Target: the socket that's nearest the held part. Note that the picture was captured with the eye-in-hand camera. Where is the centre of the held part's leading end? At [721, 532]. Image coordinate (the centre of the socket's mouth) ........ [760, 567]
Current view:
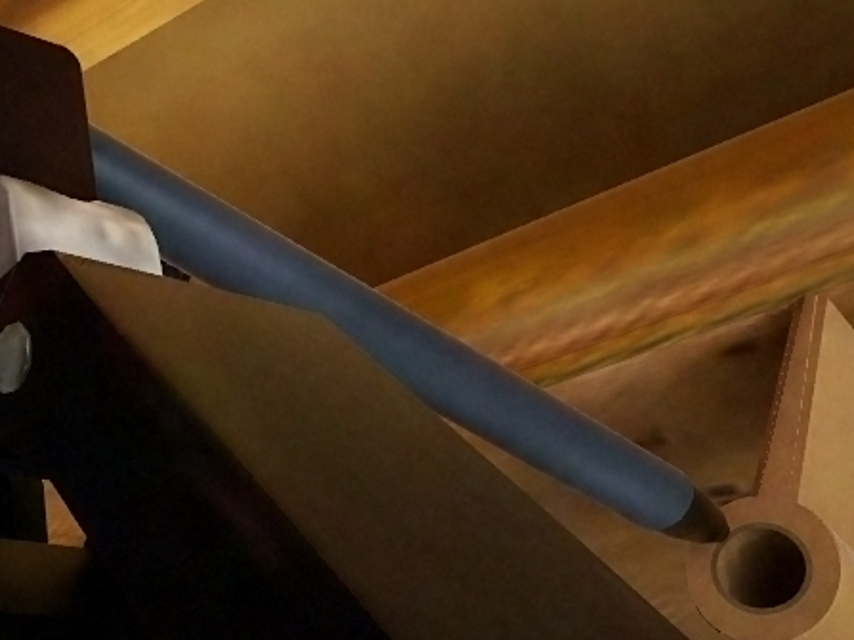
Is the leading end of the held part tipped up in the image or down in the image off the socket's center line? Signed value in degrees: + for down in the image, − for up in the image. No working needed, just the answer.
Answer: 6

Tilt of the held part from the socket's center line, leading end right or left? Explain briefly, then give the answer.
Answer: Leading end at [721, 532]
50 mm back along its center line: [462, 383]
If it were straight, that would be at [546, 377]
The difference has a component of 90.5 px left
At about 7.75 px/mm, that's 90.5 / 7.75 = 11.7 mm
Its tail end leans asin(11.7 / 50) = 14° that way, so its leading end points right
Answer: right

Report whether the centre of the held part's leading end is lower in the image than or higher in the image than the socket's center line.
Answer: higher

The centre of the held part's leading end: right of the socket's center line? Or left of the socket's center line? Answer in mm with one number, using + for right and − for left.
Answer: -2.7
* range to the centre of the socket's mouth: 21.6 cm
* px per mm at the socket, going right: 7.4
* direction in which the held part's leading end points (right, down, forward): [0.81, 0.48, 0.34]
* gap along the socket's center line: 3.1 mm
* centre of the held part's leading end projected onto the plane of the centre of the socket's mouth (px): [730, 541]
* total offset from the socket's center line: 5.6 mm
